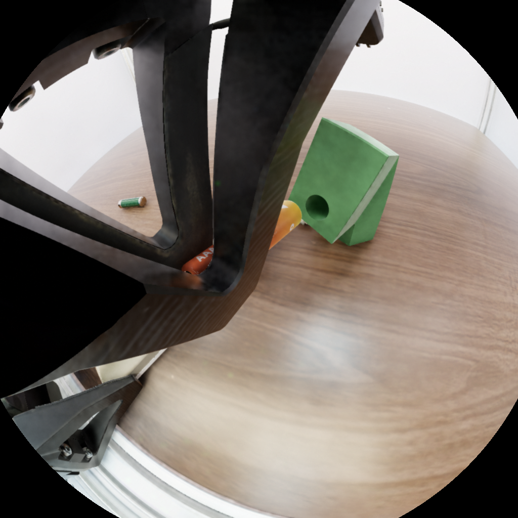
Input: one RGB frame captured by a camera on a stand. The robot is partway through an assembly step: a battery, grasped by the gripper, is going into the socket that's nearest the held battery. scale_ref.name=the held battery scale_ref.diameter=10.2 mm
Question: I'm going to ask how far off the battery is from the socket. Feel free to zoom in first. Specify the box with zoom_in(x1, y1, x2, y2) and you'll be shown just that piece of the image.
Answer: zoom_in(260, 170, 360, 270)
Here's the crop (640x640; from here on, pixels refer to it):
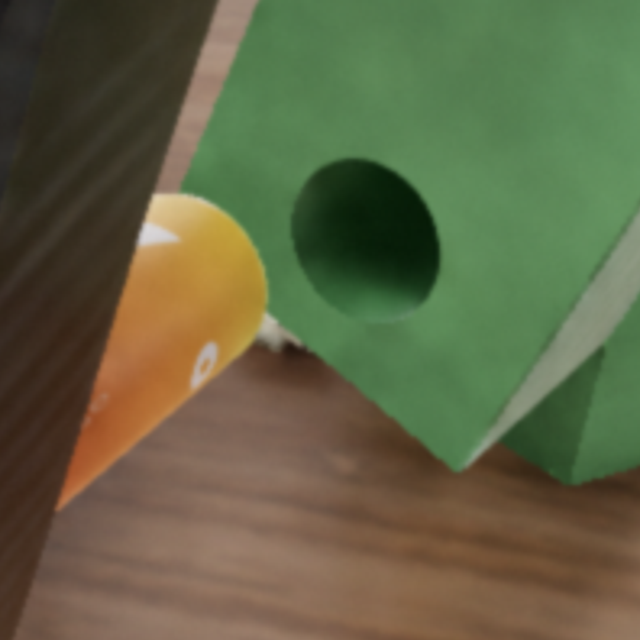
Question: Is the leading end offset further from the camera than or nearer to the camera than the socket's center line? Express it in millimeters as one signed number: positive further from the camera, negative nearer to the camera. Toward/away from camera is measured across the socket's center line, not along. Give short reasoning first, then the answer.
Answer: Leading end at (190, 276), socket at (363, 242)
Gap along the axis ≈ 14.9 mm
Pushed straight in, it lands at (326, 211)
Its miss has a component of 19.2 px further from the camera
Scale that way ≈ 12.71 px/mm
Offset = 19.2 / 12.71 = 1.5 mm
So: 1.5
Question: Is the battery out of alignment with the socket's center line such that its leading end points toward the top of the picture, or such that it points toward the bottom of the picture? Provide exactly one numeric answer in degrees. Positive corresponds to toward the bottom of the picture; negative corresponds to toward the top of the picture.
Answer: -6
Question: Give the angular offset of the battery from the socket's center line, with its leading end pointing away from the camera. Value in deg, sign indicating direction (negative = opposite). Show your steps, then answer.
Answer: Leading end at (190, 276)
10 mm back along its center line: (92, 347)
If it were straight, that would be at (72, 332)
The difference has a component of 9.3 px nearer to the camera
At about 13.52 px/mm, that's 9.3 / 13.52 = 0.7 mm
Its tail end leans asin(0.7 / 10) = 4° that way, so its leading end points further from the camera
So: 4
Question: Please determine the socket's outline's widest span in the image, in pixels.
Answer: 172
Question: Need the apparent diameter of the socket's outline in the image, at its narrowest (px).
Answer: 139
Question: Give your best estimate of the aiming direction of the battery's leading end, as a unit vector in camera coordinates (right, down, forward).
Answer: [0.60, -0.52, 0.61]
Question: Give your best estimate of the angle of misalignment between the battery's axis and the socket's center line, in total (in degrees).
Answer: 7
